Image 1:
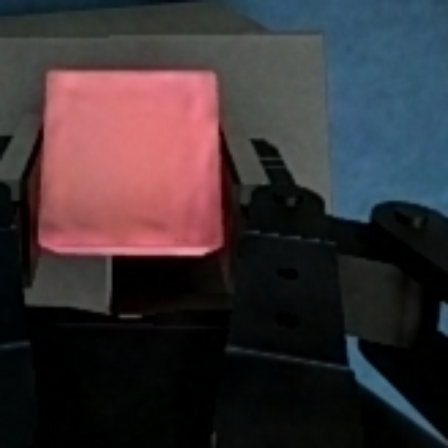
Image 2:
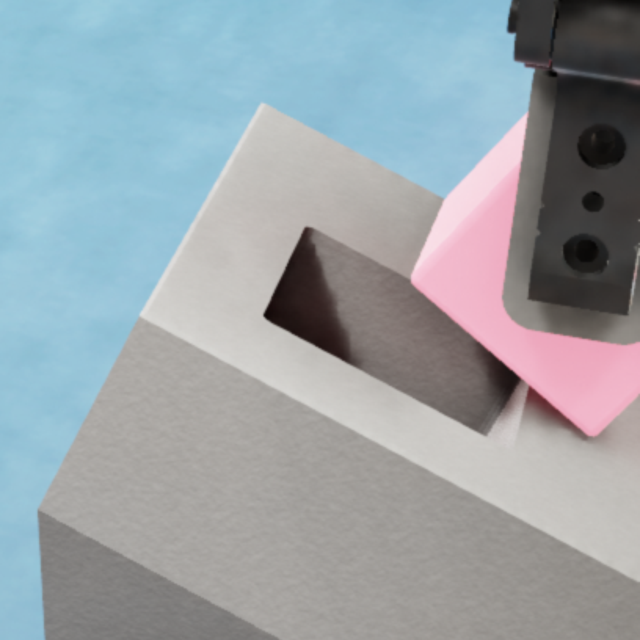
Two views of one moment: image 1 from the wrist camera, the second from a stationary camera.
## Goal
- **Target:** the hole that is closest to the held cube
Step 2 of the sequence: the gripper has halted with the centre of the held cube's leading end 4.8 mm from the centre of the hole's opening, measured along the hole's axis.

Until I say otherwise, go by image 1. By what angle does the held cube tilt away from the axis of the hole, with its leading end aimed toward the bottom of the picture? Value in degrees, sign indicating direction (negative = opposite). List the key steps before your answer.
Leading end at (130, 179)
30 mm back along its center line: (130, 159)
If it were straight, that would be at (128, 192)
The difference has a component of 33.2 px toward the top of the picture
At about 4.86 px/mm, that's 33.2 / 4.86 = 6.8 mm
Its back end leans asin(6.8 / 30) = 13° that way, so its leading end points toward the bottom of the picture
Answer: 13
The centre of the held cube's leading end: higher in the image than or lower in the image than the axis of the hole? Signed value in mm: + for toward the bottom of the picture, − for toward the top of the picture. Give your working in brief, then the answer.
Leading end at (130, 179), hole at (185, 233)
Gap along the axis ≈ 4.8 mm
Pushed straight in, it lands at (130, 178)
Its miss has a component of 54.8 px toward the top of the picture
Scale that way ≈ 3.96 px/mm
Offset = 54.8 / 3.96 = 13.8 mm
Answer: -13.8
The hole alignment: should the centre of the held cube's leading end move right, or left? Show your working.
Leading end at (130, 179), hole at (185, 233)
Gap along the axis ≈ 4.8 mm
Pushed straight in, it lands at (130, 178)
Its miss has a component of 53.9 px left
Scale that way ≈ 3.89 px/mm
Offset = 53.9 / 3.89 = 13.9 mm
Answer: right
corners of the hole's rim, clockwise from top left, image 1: (106, 154), (261, 153), (266, 314), (107, 314)
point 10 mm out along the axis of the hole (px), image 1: (187, 240)
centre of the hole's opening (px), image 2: (405, 333)
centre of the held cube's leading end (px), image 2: (514, 318)
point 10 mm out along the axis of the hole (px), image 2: (437, 277)
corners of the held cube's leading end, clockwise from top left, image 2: (441, 201), (615, 351), (592, 442), (405, 282)
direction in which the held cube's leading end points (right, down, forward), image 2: [-0.60, 0.66, 0.46]
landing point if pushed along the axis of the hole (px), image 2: (499, 344)
